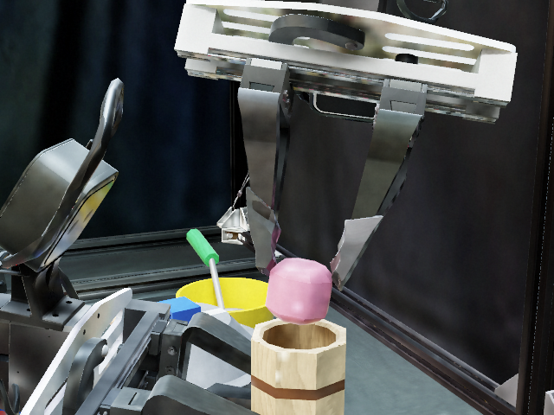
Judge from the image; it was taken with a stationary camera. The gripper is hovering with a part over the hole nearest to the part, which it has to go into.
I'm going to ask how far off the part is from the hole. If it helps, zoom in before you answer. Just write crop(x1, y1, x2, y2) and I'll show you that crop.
crop(220, 200, 390, 370)
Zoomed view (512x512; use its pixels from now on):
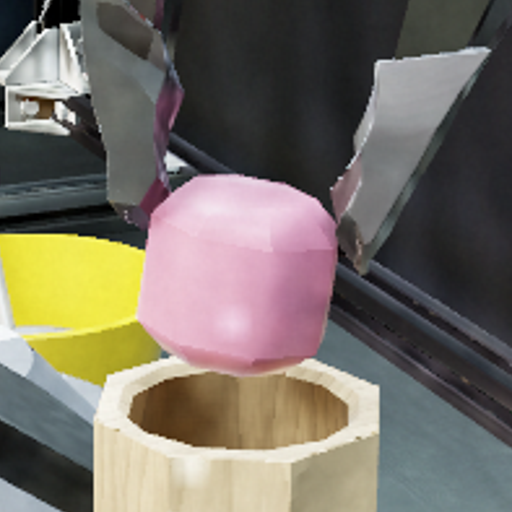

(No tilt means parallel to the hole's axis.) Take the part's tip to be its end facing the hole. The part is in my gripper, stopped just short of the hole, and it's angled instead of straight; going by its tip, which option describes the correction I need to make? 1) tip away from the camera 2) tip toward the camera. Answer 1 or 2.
1

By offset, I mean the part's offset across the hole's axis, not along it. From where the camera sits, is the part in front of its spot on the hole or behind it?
in front

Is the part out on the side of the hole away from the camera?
No

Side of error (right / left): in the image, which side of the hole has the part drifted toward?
Left

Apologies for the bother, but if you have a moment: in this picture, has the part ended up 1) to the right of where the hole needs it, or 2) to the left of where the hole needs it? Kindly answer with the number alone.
2

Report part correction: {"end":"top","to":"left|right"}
{"end":"top","to":"left"}

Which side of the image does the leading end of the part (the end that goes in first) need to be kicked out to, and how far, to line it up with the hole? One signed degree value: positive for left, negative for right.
-8°
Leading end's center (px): (226, 354)
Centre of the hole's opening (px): (240, 402)
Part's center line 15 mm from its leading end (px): (242, 258)
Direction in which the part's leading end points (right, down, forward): [-0.15, 0.97, 0.18]
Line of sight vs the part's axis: 72 degrees
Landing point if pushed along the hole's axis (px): (226, 407)
